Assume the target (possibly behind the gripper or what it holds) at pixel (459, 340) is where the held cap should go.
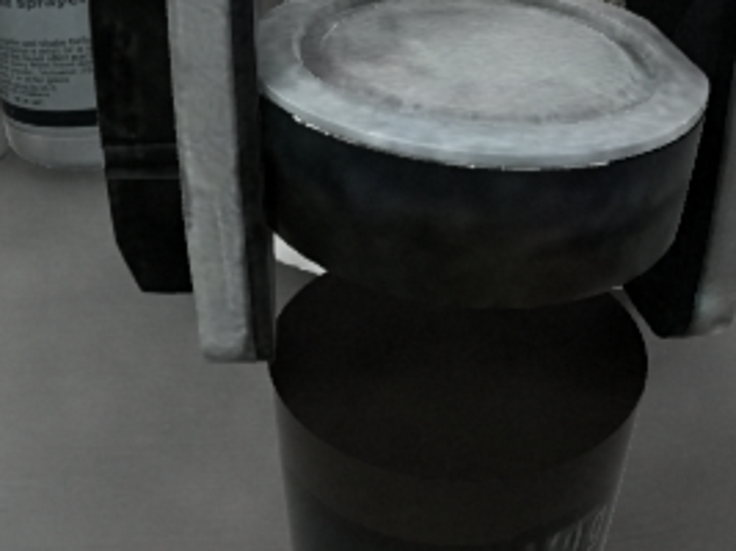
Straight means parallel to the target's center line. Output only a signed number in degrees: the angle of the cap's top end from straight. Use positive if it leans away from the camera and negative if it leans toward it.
-3
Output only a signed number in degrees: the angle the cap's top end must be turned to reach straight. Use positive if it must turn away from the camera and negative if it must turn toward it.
3
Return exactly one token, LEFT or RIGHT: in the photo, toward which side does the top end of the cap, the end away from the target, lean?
RIGHT
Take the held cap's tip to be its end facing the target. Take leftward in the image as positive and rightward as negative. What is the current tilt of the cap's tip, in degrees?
3°
